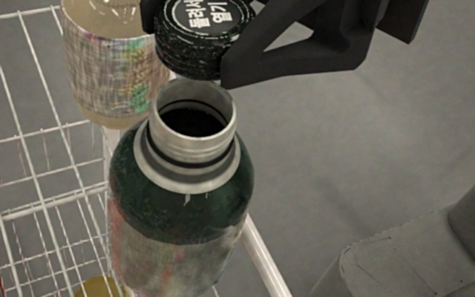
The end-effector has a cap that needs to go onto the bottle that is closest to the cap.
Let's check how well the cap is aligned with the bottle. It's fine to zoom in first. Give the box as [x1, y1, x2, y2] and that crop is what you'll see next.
[100, 0, 300, 200]
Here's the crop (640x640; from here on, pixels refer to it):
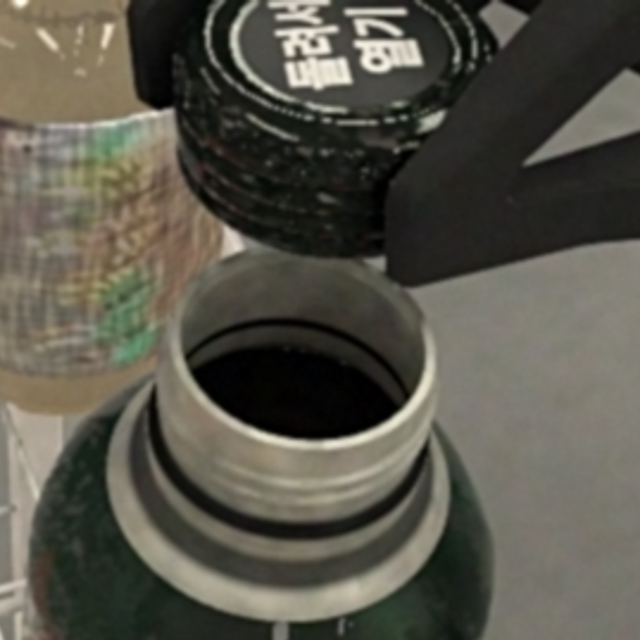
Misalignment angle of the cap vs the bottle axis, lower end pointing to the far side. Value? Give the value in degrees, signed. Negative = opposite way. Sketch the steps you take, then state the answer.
If it were straight, the cap would be seen about 47° from end-on
It's seen about 52° from end-on
Its back end leans 52 - 47 = 5° to the far side, so its lower end points to the near side
Answer: -5
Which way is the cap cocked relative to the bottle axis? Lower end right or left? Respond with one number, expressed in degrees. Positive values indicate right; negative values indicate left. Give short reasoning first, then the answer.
Lower end at x=336, y=156
10 mm back along its center line: x=340, y=86
If it were straight, that would be at x=348, y=92
The difference has a component of 8.9 px left
At about 8.77 px/mm, that's 8.9 / 8.77 = 1.0 mm
Its back end leans asin(1.0 / 10) = 6° that way, so its lower end points right
Answer: 6
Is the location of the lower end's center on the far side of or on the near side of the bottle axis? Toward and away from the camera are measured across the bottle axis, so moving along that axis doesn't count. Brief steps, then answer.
Lower end at x=336, y=156, bottle at x=305, y=341
Gap along the axis ≈ 12.2 mm
Pushed straight on, it lands at x=323, y=227
Its miss has a component of 114.4 px to the far side
Scale that way ≈ 6.07 px/mm
Offset = 114.4 / 6.07 = 18.8 mm
Answer: Far side
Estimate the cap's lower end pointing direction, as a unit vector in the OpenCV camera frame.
[-0.09, 0.66, 0.74]
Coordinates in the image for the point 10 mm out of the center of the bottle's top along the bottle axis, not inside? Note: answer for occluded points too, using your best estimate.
x=316, y=284
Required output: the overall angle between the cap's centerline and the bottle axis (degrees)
7
